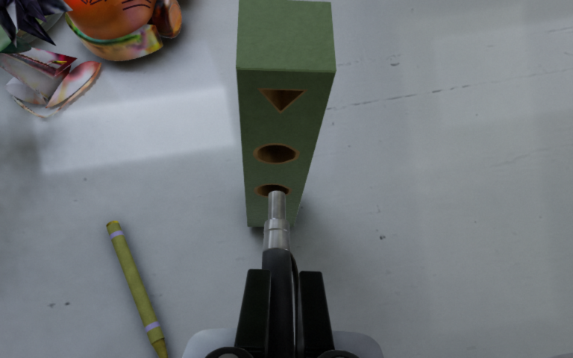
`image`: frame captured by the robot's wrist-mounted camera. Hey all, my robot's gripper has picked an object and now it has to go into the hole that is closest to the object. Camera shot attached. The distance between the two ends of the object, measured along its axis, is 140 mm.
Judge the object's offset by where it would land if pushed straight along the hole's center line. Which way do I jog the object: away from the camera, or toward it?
away
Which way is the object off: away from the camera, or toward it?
toward
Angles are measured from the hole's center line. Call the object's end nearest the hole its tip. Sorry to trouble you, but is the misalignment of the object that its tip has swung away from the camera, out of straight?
Yes
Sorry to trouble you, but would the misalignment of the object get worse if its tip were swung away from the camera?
Yes
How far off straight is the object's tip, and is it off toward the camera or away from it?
3°, away from the camera
